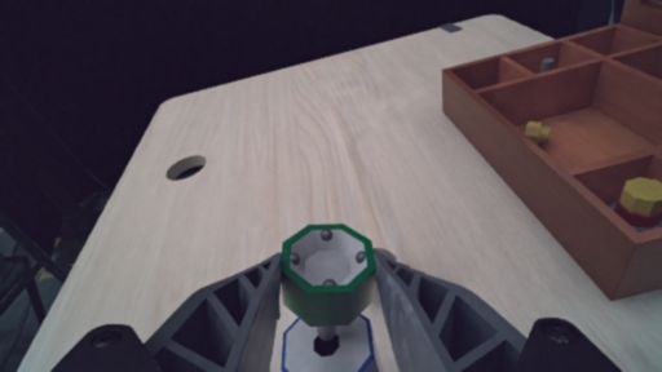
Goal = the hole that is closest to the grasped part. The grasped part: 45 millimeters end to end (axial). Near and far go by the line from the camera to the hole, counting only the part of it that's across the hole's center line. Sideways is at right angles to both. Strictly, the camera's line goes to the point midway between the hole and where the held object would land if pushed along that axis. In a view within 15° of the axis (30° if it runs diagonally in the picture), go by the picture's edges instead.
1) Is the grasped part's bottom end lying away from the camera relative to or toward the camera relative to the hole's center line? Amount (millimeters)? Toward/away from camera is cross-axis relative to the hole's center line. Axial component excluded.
2.6 mm away
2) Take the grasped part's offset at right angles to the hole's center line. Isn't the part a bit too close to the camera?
No
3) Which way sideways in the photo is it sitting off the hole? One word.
right
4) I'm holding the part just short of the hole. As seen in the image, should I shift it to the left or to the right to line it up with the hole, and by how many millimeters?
To the left, 1.2 mm
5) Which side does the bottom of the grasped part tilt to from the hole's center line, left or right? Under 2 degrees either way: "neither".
left
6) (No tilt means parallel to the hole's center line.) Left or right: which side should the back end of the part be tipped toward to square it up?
Left
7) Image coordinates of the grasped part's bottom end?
(326, 334)
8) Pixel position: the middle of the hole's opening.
(326, 343)
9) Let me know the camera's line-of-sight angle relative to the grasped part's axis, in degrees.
32
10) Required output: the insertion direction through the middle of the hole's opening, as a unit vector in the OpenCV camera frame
[0.21, 0.76, 0.61]
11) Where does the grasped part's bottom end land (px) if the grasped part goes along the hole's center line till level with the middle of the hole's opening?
(327, 336)
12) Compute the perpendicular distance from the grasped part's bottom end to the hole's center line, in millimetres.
2.9
